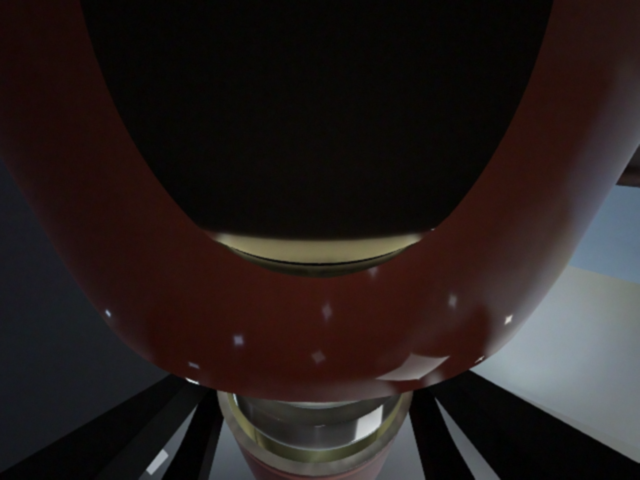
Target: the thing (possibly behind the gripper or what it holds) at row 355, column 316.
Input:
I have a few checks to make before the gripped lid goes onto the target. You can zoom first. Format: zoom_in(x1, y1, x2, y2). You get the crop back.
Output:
zoom_in(160, 140, 500, 480)
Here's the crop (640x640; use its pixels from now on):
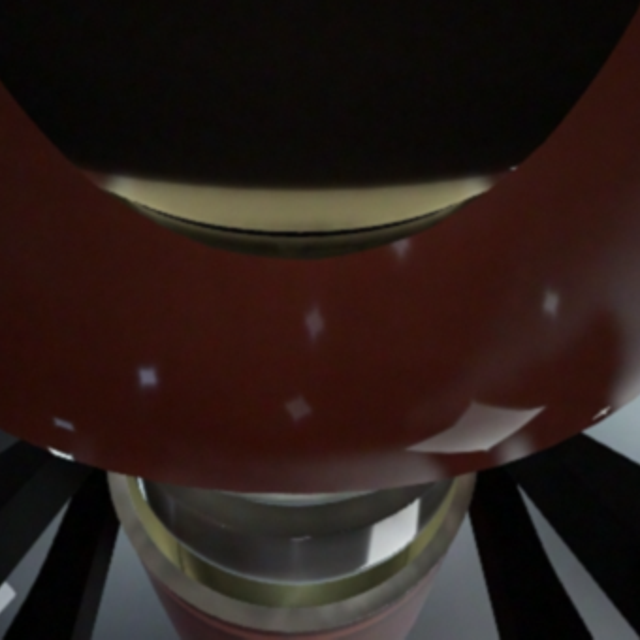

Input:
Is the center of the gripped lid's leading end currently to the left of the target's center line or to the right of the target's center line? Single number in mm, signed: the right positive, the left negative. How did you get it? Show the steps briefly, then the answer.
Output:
Leading end at (293,404), target at (295,404)
Gap along the axis ≈ 8.5 mm
Pushed straight on, it lands at (293,372)
Its miss has a component of 2.3 px to the left
Scale that way ≈ 6.07 px/mm
Offset = 2.3 / 6.07 = 0.4 mm
=> -0.4

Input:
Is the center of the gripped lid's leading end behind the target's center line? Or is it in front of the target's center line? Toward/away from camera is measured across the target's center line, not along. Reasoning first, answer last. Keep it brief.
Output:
Leading end at (293,404), target at (295,404)
Gap along the axis ≈ 8.5 mm
Pushed straight on, it lands at (293,372)
Its miss has a component of 32.2 px away from the viewer
Scale that way ≈ 5.12 px/mm
Offset = 32.2 / 5.12 = 6.3 mm
=> Behind

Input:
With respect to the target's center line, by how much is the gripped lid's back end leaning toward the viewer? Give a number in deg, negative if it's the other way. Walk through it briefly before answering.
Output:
Leading end at (293,404)
10 mm back along its center line: (293,435)
If it were straight, that would be at (292,438)
The difference has a component of 3.8 px away from the viewer
At about 4.89 px/mm, that's 3.8 / 4.89 = 0.8 mm
Its back end leans asin(0.8 / 10) = 5° that way, so its leading end points toward the viewer
=> -5
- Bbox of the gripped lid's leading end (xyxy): [106, 276, 477, 629]
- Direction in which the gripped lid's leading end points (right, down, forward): [0.01, -0.81, -0.59]
